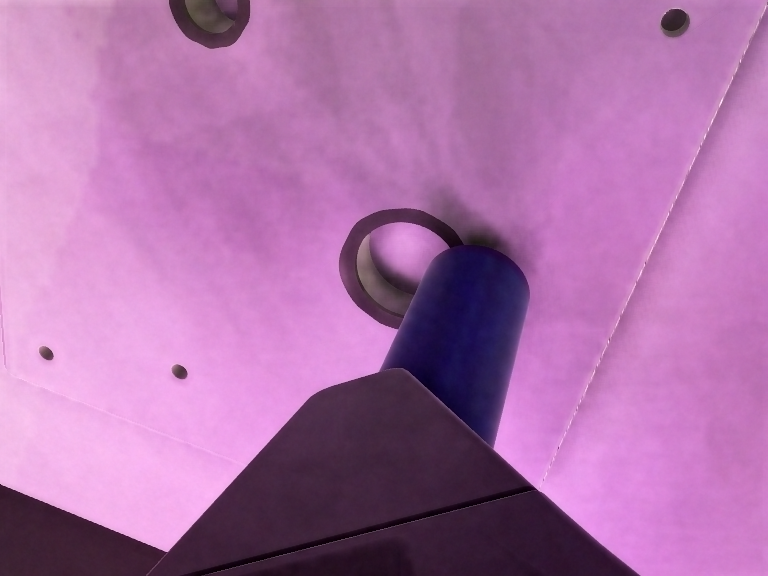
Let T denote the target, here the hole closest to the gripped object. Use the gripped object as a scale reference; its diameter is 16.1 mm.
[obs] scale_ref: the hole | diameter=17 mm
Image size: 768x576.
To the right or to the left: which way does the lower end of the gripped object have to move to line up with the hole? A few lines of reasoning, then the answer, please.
Leading end at [476, 289], hole at [406, 272]
Gap along the axis ≈ 4.2 mm
Pushed straight in, it lands at [480, 276]
Its miss has a component of 69.5 px to the right
Scale that way ≈ 6.41 px/mm
Offset = 69.5 / 6.41 = 10.8 mm
Answer: left

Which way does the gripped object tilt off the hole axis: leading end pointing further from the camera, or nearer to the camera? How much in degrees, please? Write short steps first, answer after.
If it were straight, the gripped object would be seen about 30° from end-on
It's seen about 36° from end-on
Its rear end leans 36 - 30 = 6° further from the camera, so its leading end points nearer to the camera
Answer: 6° nearer

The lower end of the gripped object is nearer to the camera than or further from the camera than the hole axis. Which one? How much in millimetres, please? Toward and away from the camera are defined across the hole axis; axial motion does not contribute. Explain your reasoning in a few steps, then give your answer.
Leading end at [476, 289], hole at [406, 272]
Gap along the axis ≈ 4.2 mm
Pushed straight in, it lands at [480, 276]
Its miss has a component of 26.8 px nearer to the camera
Scale that way ≈ 5.57 px/mm
Offset = 26.8 / 5.57 = 4.8 mm
Answer: 4.8 mm nearer

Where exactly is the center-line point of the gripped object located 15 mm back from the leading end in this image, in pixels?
[454, 351]

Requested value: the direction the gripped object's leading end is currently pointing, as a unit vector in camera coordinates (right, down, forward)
[0.29, -0.55, 0.78]

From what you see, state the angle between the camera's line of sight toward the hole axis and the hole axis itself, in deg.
31

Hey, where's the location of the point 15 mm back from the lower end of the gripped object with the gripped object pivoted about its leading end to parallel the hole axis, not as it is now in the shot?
[457, 342]

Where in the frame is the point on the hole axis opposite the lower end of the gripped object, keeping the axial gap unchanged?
[399, 284]

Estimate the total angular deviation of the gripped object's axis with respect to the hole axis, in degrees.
6

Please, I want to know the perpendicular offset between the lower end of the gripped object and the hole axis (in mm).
11.9
